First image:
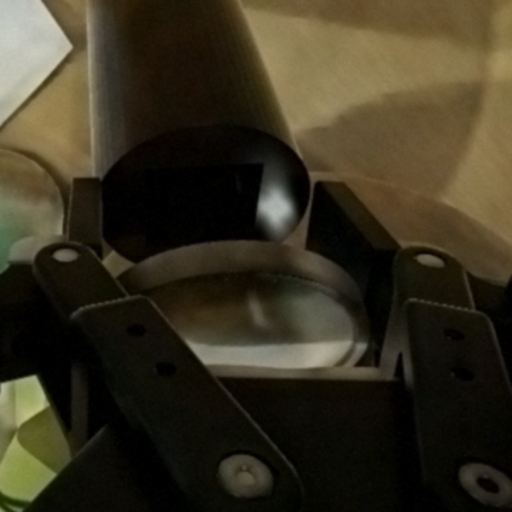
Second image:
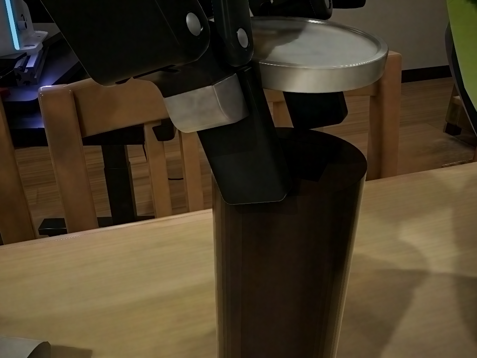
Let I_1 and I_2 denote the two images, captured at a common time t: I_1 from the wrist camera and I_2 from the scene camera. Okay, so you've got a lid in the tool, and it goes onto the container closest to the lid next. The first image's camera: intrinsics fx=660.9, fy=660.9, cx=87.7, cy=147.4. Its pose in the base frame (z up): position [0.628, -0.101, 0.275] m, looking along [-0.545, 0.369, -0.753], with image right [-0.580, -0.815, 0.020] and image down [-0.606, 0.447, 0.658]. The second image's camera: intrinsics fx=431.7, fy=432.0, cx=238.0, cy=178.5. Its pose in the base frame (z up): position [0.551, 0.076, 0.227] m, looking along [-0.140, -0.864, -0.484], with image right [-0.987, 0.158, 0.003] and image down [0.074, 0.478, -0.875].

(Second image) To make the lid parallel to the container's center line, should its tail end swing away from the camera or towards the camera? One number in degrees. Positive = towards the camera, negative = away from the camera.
-4

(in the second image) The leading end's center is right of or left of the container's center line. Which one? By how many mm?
0.8 mm left
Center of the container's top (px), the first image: (201, 207)
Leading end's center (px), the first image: (223, 319)
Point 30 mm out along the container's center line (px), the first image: (221, 307)
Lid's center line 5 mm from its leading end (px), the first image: (226, 341)
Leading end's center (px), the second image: (291, 59)
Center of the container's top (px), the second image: (287, 156)
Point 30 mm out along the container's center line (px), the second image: (293, 71)
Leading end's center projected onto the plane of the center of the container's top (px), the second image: (285, 156)
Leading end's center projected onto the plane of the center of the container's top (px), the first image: (200, 205)
